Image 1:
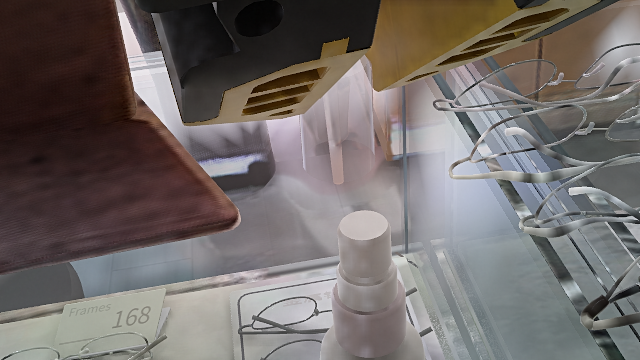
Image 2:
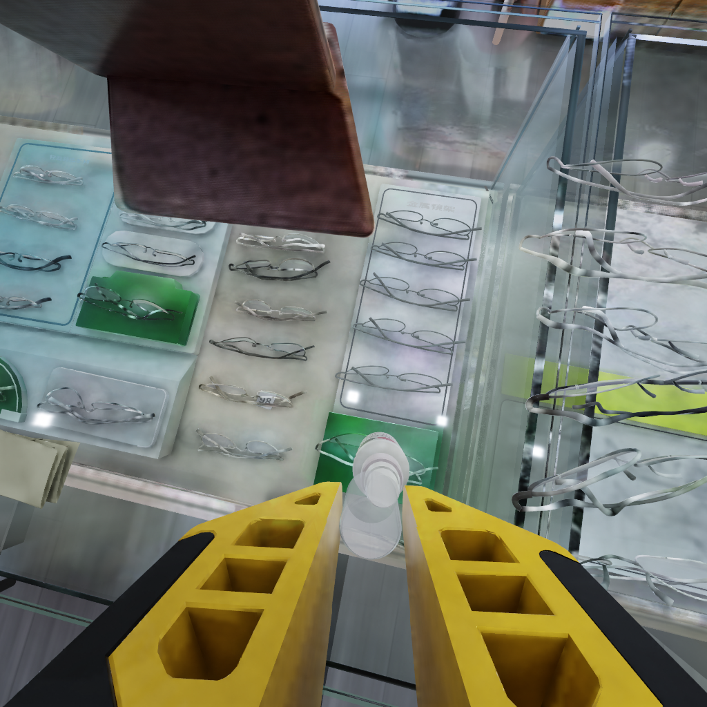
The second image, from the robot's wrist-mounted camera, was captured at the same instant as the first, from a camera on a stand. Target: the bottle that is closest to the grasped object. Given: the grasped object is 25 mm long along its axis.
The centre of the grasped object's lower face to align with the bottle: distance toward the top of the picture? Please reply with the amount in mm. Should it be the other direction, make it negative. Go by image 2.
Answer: -2.3
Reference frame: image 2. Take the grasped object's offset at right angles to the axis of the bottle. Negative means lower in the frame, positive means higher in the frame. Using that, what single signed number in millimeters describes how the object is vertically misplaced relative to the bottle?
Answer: +2.3 mm
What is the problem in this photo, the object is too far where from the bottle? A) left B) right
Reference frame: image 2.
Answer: A
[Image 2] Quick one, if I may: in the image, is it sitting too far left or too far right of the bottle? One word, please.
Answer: left
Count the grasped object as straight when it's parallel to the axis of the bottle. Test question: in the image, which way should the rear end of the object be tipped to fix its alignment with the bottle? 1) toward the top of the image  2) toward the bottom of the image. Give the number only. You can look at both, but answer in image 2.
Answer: 1
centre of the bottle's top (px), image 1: [363, 224]
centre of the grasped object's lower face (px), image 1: [338, 160]
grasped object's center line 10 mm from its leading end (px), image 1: [336, 123]
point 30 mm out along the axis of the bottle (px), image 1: [356, 114]
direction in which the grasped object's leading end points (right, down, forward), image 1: [0.06, 0.79, 0.61]
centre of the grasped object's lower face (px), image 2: [371, 496]
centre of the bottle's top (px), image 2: [382, 491]
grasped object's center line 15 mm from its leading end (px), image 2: [370, 514]
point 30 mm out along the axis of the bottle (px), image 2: [384, 515]
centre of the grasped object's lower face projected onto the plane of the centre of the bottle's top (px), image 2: [371, 484]
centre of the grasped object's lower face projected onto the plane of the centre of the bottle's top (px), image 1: [344, 224]
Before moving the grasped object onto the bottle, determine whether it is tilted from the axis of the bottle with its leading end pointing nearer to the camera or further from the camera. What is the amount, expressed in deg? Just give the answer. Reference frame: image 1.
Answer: 4 degrees further
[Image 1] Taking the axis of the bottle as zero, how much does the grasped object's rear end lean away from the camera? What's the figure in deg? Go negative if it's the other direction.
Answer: -4
